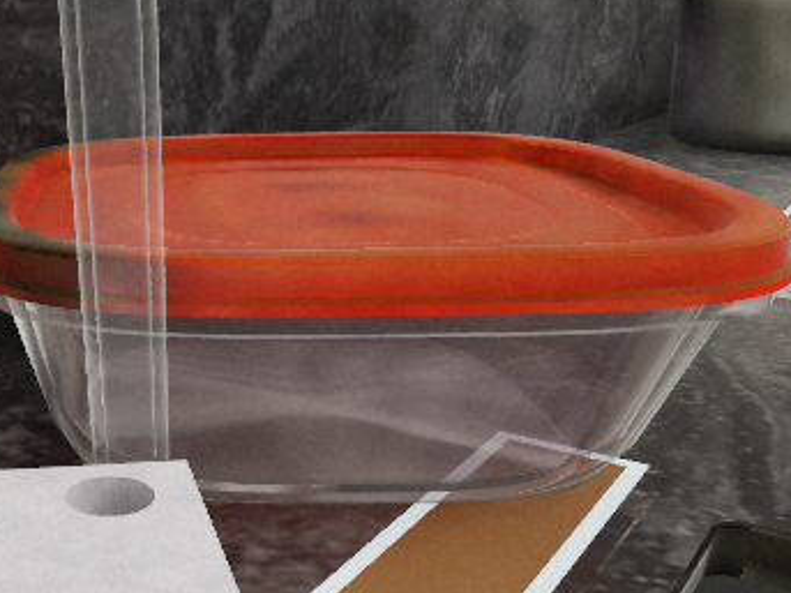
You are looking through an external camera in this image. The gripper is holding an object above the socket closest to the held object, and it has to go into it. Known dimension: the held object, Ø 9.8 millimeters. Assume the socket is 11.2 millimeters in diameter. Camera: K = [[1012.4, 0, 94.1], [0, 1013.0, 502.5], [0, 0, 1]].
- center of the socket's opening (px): (109, 495)
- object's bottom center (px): (131, 454)
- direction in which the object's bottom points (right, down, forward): [0.06, 0.85, 0.53]
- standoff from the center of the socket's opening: 2.9 mm
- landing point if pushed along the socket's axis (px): (131, 474)
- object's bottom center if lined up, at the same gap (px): (109, 474)
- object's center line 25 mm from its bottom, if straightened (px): (130, 258)
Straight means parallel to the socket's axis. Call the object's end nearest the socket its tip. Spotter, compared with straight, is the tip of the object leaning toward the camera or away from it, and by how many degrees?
Away from the camera, 5°
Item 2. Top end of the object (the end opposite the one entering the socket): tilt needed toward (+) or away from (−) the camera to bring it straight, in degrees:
-5°
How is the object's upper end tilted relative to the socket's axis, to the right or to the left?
left
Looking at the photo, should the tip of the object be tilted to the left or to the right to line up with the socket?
To the left.
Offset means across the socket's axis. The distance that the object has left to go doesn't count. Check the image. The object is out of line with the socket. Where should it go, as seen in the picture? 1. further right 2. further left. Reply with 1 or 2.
2
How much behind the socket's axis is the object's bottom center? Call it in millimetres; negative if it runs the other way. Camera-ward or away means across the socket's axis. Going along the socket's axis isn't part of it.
6.1
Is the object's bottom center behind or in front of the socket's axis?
behind
